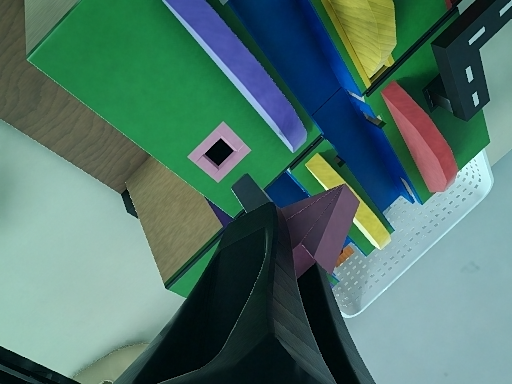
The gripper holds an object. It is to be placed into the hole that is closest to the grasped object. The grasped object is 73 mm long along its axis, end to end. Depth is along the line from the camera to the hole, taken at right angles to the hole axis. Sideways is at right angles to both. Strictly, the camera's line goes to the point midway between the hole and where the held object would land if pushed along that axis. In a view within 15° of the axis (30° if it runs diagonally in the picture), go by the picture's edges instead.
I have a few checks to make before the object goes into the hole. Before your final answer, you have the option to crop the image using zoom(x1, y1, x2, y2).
zoom(180, 120, 290, 230)
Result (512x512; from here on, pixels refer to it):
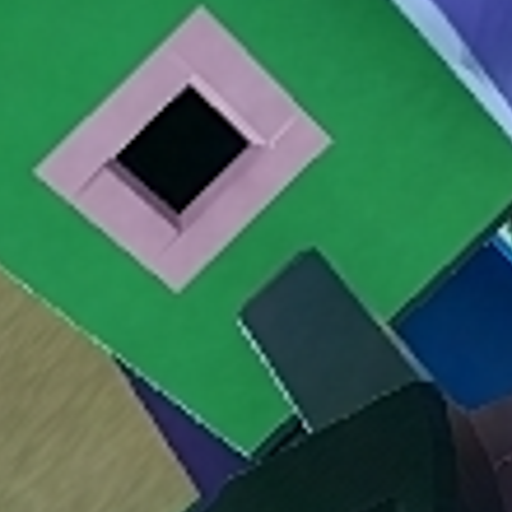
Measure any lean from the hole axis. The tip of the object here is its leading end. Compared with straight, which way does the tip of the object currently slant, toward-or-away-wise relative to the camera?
Away from the camera
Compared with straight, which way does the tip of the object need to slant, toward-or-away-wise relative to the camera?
Toward the camera
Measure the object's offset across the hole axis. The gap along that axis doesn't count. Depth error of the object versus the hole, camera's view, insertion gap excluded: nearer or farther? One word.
farther
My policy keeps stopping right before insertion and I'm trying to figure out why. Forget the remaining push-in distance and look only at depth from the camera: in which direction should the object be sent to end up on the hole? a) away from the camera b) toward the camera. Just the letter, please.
b
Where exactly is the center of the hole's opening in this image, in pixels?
(188, 155)
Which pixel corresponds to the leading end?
(297, 300)
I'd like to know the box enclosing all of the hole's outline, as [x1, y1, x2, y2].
[109, 79, 264, 228]
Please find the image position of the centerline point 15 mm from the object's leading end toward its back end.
(342, 362)
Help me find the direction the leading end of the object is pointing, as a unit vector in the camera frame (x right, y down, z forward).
[-0.30, -0.38, 0.88]
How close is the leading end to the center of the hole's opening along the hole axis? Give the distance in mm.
25.7 mm
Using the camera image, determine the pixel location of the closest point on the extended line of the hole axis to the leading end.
(288, 278)
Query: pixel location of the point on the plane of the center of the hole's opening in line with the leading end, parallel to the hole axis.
(197, 177)
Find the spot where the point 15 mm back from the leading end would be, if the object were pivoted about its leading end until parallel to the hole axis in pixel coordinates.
(365, 385)
